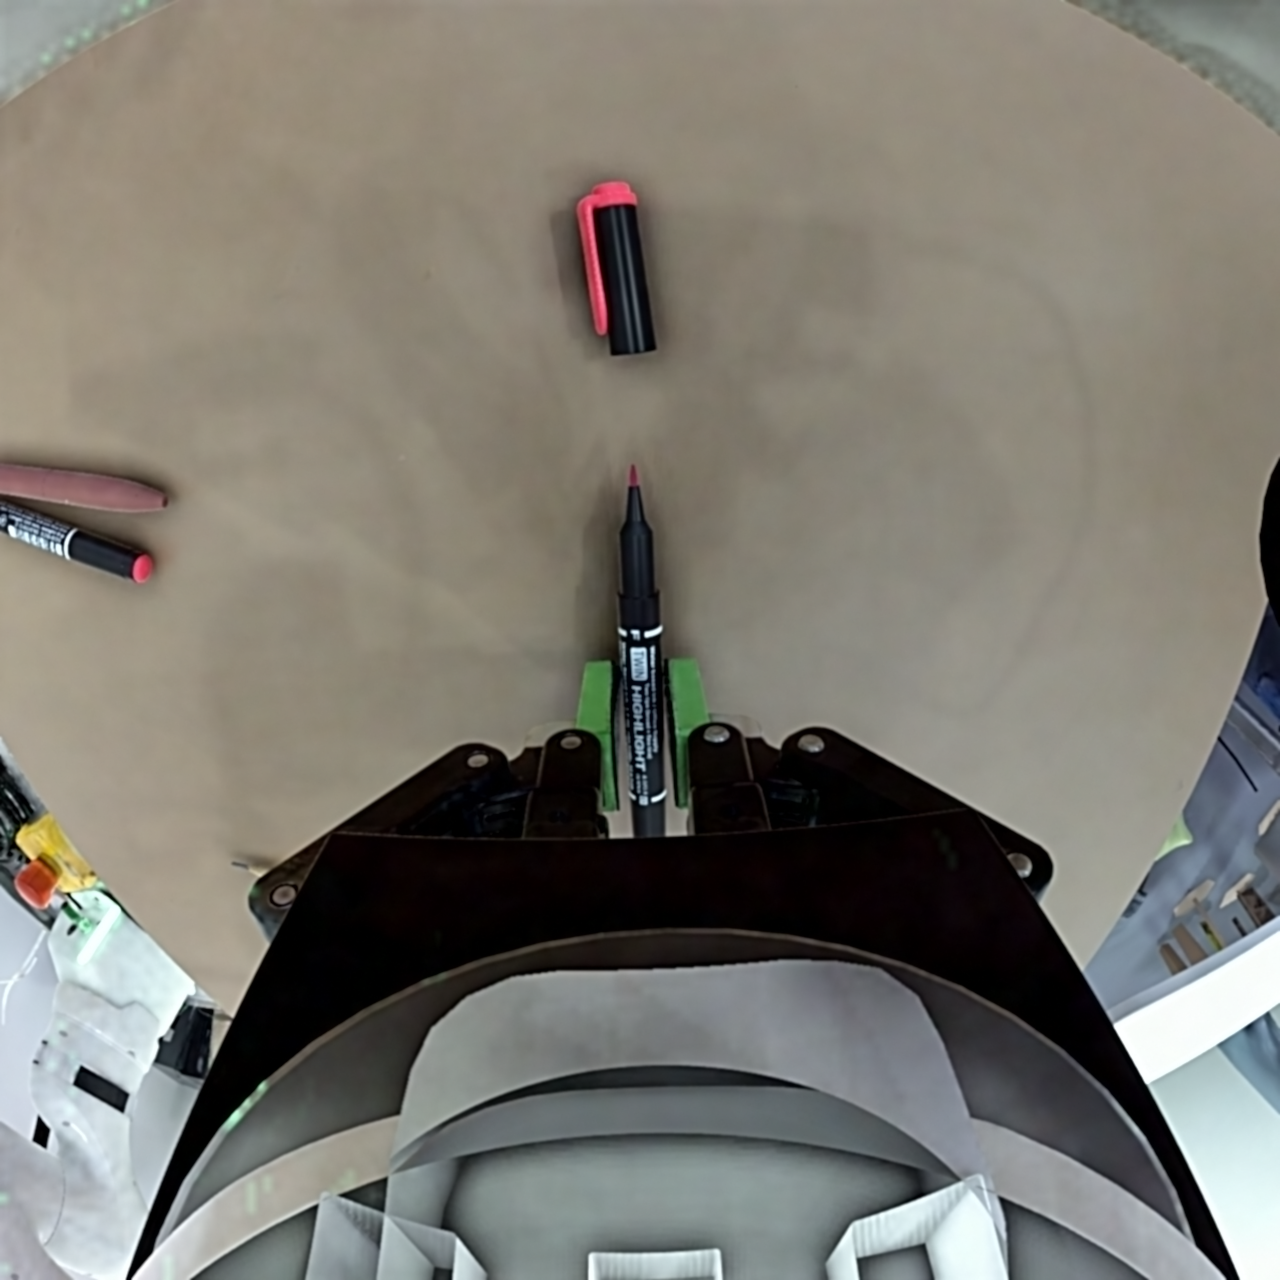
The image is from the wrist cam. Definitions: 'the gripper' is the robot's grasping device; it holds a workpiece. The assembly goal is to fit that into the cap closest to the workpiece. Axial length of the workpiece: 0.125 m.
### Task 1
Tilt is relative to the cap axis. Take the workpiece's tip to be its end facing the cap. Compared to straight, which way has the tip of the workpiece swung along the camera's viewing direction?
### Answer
Away from the camera

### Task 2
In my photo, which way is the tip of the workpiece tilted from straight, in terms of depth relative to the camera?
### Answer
Away from the camera

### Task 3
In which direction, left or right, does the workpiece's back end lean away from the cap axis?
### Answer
Left

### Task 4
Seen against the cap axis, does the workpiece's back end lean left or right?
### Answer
Left

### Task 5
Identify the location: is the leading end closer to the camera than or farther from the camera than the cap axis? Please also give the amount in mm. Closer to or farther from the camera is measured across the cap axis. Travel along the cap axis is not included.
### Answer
Hard to tell from this view: somewhere between 6 mm closer and 10 mm farther. I'd look again from closer, or from another side.

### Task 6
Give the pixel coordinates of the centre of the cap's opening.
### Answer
(633, 352)

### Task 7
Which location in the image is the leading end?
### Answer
(632, 464)

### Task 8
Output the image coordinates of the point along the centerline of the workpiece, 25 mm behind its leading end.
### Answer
(637, 566)

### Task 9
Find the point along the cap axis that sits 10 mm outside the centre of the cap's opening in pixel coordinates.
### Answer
(639, 394)

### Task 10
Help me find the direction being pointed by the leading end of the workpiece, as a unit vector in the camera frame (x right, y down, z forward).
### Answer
[-0.04, -0.92, -0.38]

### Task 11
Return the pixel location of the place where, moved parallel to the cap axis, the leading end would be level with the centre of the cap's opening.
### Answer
(617, 355)

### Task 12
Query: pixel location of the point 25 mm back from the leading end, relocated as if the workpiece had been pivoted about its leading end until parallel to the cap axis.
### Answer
(646, 561)

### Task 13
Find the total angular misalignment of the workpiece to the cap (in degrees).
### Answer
9
